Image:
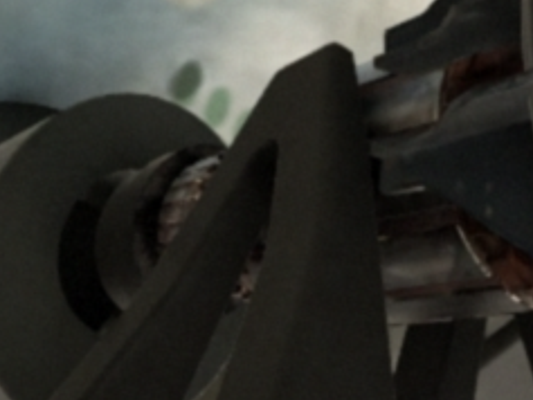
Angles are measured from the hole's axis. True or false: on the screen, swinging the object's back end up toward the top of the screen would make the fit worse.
False

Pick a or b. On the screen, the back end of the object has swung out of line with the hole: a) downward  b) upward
a
